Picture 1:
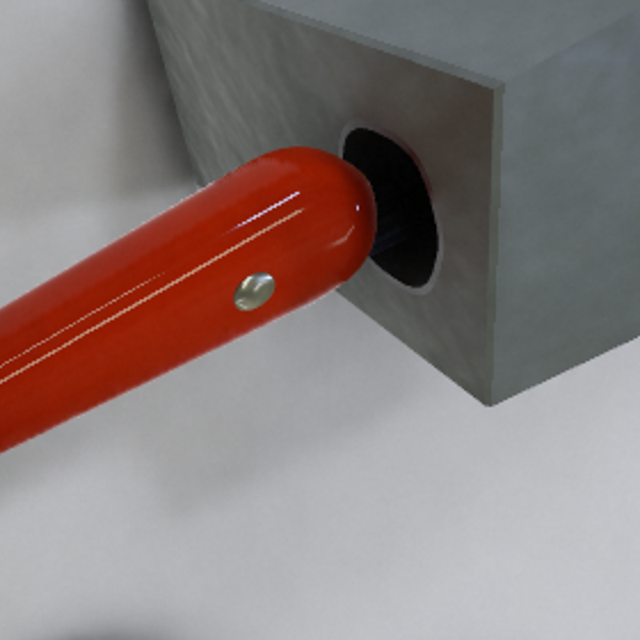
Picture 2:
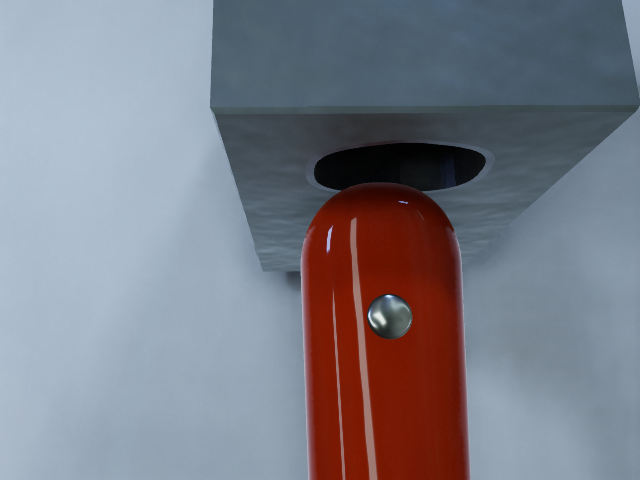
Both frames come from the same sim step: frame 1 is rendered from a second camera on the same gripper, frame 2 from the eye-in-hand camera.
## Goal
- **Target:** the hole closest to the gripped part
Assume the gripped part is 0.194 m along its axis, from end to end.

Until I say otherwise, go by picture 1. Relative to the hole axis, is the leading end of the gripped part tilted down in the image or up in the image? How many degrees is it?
Down, 1 degree
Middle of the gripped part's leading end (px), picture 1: (362, 191)
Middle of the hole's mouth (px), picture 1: (387, 210)
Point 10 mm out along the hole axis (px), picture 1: (301, 256)
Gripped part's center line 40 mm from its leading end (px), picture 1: (40, 359)
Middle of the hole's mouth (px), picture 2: (398, 170)
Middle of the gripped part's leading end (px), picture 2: (376, 186)
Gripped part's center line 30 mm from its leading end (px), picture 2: (386, 450)
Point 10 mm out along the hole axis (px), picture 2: (403, 253)
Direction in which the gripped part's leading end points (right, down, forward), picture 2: [-0.01, -0.97, 0.25]
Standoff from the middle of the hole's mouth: 1.1 mm
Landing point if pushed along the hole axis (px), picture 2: (376, 178)
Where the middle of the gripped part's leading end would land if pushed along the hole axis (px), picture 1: (371, 186)
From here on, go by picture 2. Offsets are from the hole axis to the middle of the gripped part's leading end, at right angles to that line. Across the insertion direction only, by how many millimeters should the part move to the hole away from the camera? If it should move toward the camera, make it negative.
-1.9 mm
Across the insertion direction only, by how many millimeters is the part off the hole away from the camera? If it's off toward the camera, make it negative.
+1.9 mm
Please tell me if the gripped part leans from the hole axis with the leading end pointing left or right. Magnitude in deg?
Right, 1 degree
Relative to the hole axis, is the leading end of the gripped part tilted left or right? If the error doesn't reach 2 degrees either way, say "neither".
neither
